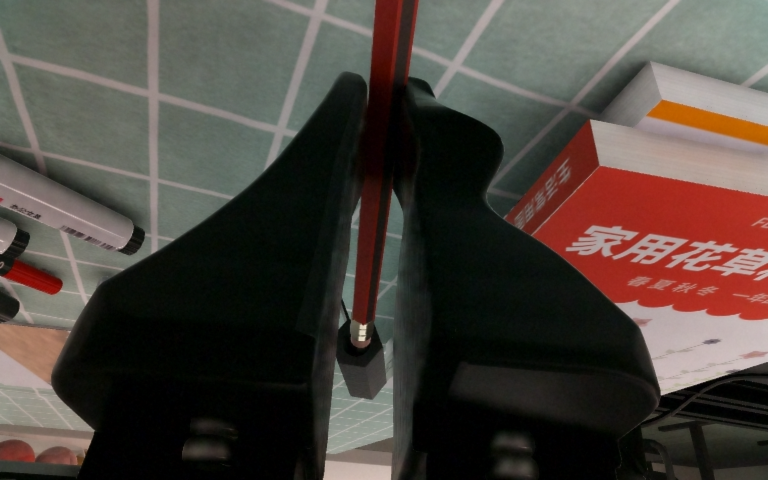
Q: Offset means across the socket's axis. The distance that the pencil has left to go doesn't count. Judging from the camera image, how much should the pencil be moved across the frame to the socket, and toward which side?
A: 1.6 mm toward the left
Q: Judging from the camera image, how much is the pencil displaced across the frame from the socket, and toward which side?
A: 1.6 mm toward the right
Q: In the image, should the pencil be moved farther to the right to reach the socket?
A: No
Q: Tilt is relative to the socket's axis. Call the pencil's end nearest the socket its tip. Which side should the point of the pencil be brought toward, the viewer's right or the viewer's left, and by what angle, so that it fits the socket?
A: The viewer's right, 9°
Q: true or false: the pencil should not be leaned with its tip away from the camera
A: false
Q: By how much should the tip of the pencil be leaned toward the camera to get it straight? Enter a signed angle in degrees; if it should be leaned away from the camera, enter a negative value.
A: -8°
